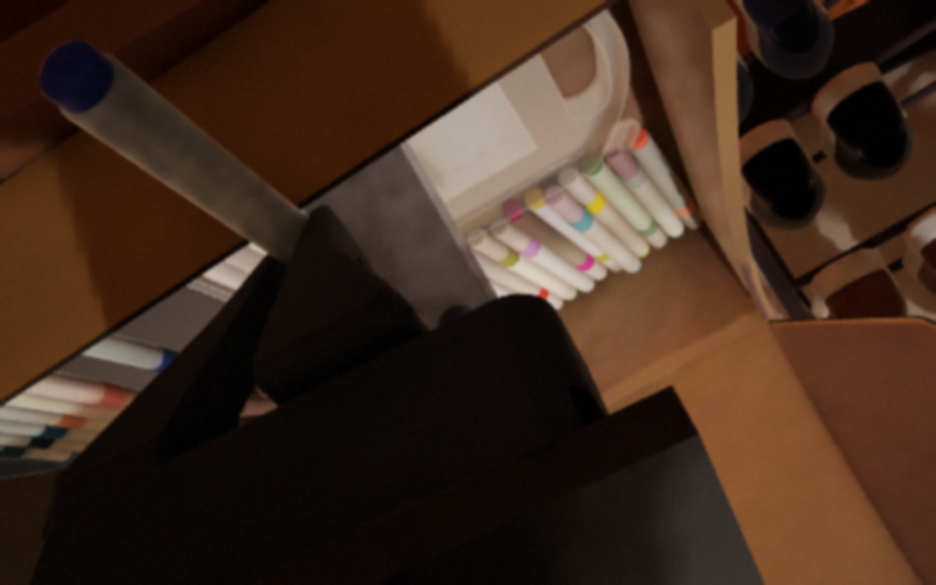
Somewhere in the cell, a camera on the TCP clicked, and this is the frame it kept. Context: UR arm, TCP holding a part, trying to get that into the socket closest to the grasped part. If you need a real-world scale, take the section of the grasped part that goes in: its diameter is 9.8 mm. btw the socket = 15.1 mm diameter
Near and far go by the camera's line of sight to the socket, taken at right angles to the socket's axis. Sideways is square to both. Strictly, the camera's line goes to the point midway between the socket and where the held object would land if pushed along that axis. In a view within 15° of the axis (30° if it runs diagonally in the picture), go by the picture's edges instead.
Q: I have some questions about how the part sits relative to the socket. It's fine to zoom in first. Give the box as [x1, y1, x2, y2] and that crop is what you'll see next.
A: [330, 240, 520, 430]
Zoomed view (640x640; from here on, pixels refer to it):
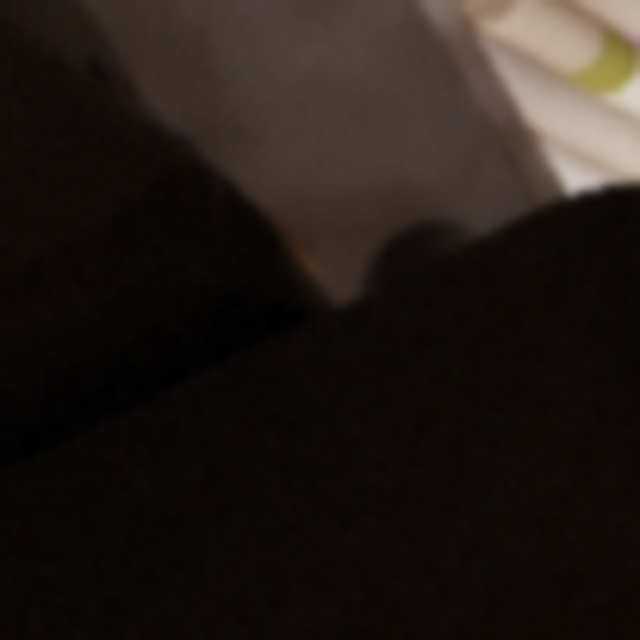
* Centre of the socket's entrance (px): (437, 302)
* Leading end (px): (267, 289)
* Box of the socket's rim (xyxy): [357, 219, 518, 386]
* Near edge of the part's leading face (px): (314, 315)
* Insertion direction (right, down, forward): [0.36, 0.25, 0.90]
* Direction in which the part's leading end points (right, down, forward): [0.29, 0.31, 0.91]
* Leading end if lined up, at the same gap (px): (345, 250)
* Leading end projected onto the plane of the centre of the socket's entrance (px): (364, 338)
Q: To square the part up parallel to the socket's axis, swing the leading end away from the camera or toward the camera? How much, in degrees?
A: Hard to tell from this view: somewhere between 15.0° toward and 16.0° away. I'd look again from closer, or from another side.
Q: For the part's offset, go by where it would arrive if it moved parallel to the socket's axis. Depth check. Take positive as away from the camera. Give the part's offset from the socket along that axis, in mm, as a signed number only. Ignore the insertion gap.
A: +5
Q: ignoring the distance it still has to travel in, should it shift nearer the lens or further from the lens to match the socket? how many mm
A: nearer the lens, 5 mm
